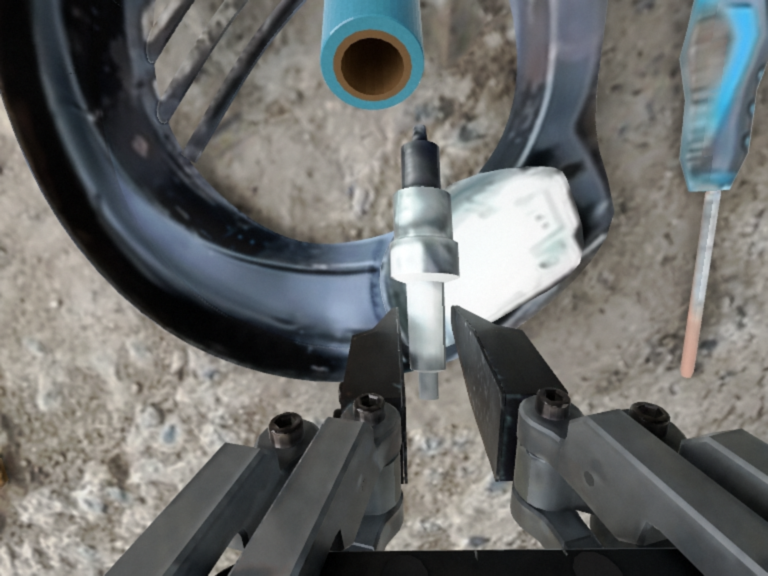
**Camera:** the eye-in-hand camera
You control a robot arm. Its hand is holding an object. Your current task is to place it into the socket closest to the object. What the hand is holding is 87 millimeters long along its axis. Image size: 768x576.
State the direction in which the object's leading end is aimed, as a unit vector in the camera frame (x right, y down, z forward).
[-0.03, -0.99, 0.11]

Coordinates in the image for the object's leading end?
(419, 127)

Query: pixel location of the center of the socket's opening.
(372, 68)

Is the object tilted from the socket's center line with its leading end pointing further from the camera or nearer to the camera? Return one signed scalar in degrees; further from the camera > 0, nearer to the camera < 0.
-17

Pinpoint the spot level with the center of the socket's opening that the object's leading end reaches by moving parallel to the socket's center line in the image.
(415, 63)

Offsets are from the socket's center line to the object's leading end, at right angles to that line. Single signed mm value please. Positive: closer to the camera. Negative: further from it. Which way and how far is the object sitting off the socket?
0.9

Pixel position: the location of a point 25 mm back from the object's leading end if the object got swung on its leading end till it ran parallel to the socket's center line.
(423, 189)

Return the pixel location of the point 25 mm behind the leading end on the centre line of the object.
(422, 201)

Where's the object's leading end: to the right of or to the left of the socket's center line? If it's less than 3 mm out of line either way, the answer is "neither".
right

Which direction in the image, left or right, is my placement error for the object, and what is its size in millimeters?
Right, 15.3 mm

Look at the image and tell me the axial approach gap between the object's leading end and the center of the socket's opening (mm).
30.0 mm

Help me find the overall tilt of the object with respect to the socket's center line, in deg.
17°
